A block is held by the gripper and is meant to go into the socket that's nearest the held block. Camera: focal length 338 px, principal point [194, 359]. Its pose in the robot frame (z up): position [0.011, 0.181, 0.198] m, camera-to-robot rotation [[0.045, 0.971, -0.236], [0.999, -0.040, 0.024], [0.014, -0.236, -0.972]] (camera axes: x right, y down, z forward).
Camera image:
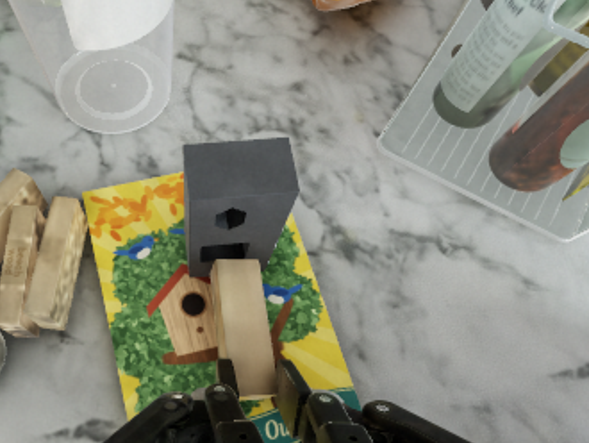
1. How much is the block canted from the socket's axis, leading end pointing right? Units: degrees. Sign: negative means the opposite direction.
0.4

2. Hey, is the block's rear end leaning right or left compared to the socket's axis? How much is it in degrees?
0.4 deg left

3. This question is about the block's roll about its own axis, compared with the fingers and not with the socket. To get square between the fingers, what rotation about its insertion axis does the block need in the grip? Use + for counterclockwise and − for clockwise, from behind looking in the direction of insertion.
8.9°

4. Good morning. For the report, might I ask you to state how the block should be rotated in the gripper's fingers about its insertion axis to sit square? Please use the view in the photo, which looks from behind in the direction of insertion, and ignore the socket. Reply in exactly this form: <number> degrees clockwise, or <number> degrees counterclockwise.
8.9 degrees counterclockwise

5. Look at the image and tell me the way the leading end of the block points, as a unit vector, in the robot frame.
[-1.00, -0.05, -0.02]

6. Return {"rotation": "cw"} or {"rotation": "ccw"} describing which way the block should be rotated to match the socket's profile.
{"rotation": "ccw"}

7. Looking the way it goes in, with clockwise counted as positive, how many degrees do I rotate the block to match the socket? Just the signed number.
-9.3

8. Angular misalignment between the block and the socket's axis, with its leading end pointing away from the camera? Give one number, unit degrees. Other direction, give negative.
1.4

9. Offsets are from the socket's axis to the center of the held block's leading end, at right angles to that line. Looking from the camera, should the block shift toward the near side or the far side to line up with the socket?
Near side

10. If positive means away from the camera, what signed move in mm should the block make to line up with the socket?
-8 mm

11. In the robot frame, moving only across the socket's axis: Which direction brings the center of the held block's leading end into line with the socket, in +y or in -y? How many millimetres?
6 mm -y

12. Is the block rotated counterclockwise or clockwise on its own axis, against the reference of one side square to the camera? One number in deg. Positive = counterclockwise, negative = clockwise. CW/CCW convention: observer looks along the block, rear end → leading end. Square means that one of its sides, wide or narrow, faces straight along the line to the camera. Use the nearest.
-20.4

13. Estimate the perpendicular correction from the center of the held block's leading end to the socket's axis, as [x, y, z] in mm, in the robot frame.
[0.3, -5.6, 7.5]
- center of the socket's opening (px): [224, 252]
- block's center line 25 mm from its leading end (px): [239, 307]
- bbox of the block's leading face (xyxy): [209, 258, 259, 272]
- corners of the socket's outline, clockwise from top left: [200, 246], [250, 242], [245, 258], [199, 262]
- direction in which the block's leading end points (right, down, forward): [-0.09, -0.96, 0.26]
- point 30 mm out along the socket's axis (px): [231, 304]
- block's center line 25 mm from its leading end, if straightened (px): [239, 307]
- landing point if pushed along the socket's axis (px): [232, 259]
